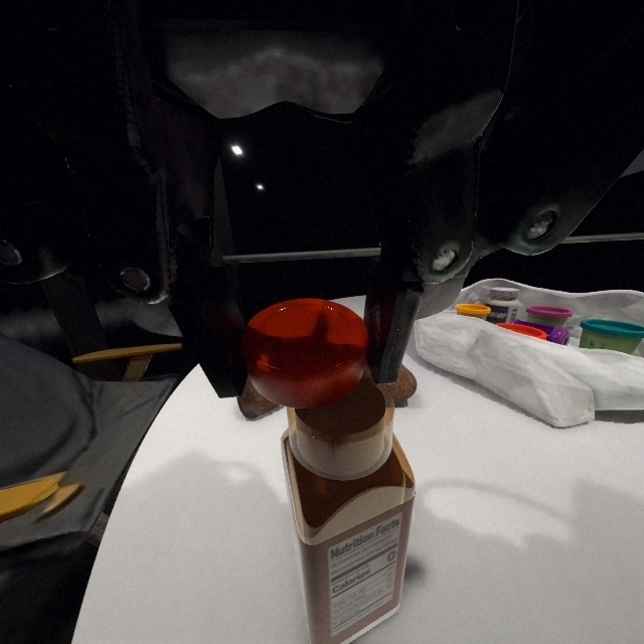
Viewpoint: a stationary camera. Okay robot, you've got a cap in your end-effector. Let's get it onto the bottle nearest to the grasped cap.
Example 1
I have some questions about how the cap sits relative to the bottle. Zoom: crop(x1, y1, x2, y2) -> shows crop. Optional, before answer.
crop(190, 260, 440, 510)
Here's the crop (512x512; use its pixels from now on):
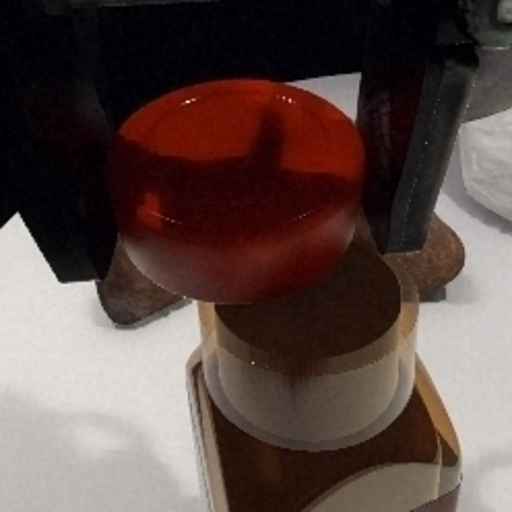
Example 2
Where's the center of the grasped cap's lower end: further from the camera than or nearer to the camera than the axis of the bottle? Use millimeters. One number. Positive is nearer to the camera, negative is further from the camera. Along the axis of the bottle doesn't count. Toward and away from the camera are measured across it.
-10.5
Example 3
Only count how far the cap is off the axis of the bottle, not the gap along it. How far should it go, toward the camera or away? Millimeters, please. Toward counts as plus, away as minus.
+10.5 mm
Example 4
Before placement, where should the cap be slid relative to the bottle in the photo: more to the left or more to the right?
It should be slid more to the right.
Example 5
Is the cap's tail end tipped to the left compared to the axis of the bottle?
no
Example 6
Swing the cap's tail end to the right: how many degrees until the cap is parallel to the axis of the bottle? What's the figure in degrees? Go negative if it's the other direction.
-2
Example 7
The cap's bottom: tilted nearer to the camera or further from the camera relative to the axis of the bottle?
further
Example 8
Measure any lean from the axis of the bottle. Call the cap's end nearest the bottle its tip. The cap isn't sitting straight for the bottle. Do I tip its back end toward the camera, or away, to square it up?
Away
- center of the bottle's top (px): (305, 282)
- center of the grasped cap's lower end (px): (239, 200)
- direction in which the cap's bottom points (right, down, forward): [0.00, 0.81, 0.58]
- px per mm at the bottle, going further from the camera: 3.7
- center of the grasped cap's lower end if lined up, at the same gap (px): (303, 224)
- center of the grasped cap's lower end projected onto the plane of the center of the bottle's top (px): (243, 251)
